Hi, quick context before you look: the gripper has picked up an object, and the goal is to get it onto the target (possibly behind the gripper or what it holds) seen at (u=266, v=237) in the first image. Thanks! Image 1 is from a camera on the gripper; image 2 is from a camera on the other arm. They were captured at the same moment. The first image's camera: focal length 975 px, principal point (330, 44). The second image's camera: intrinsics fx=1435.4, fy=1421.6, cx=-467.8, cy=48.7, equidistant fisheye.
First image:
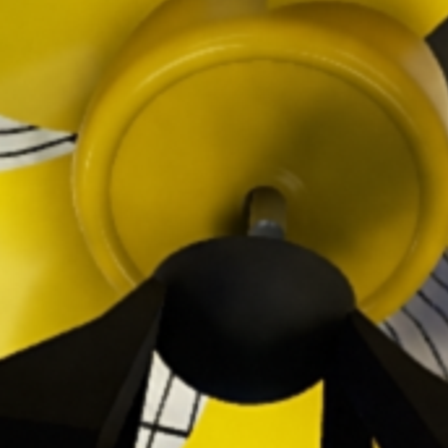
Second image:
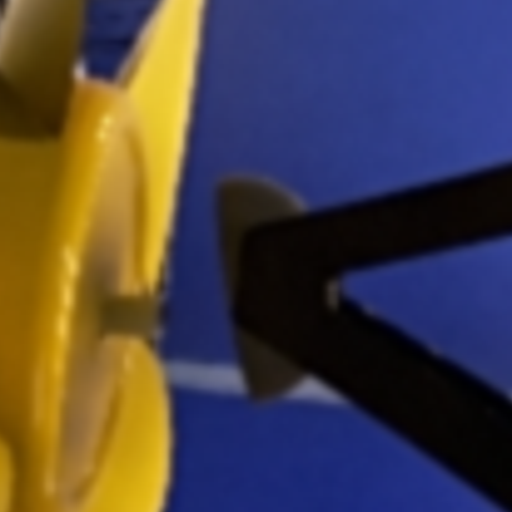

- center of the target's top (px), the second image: (164, 320)
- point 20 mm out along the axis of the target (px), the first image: (260, 307)
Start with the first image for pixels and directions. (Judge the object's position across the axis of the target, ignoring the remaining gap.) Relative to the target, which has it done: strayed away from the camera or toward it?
away
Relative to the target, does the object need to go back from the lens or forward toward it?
Forward toward the lens, 5.8 mm.
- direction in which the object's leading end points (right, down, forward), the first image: [0.03, -0.64, 0.77]
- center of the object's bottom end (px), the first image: (251, 303)
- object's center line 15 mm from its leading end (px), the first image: (243, 380)
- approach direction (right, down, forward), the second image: [-0.82, -0.06, 0.56]
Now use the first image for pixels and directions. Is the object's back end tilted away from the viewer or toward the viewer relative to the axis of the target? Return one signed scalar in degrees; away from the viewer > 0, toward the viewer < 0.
17
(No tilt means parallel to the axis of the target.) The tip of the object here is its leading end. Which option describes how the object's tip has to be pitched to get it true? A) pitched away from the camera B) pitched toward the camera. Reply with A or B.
A
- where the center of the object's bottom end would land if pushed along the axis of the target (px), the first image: (255, 263)
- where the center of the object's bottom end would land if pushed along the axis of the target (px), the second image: (169, 283)
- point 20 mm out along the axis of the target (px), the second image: (284, 333)
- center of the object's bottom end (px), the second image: (240, 291)
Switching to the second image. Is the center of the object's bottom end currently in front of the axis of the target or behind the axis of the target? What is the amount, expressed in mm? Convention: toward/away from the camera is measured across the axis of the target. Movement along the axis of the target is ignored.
behind, 0.6 mm
